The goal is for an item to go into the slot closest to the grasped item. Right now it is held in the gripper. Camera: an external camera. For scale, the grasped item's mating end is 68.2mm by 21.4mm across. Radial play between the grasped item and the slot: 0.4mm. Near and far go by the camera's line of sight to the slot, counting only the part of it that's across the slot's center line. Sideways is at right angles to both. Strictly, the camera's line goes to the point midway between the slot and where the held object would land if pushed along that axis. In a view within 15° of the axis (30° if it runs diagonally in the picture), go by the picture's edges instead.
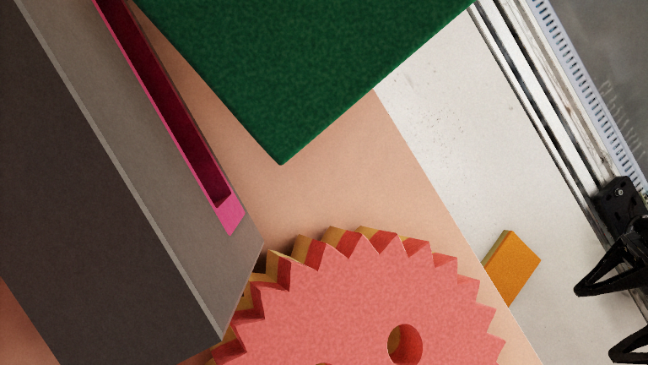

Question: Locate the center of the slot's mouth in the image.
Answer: (163, 94)
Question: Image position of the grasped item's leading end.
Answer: (203, 69)
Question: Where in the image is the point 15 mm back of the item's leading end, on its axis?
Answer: (242, 32)
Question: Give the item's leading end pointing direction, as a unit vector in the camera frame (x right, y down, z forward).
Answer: [-0.76, 0.62, 0.19]
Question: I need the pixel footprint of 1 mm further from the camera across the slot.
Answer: 1.0
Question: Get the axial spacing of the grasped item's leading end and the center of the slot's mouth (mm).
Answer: 13
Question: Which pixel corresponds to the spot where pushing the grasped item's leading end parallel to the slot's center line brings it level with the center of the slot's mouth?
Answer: (162, 92)
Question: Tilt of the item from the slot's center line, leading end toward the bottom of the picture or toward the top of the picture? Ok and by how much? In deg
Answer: 13° down
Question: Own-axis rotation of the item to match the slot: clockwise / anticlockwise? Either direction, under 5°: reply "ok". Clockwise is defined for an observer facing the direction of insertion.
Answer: ok
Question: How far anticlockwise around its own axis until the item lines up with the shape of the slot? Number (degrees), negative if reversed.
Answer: -2
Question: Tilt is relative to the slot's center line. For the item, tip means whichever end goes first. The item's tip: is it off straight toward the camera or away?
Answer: Away, by 3°.
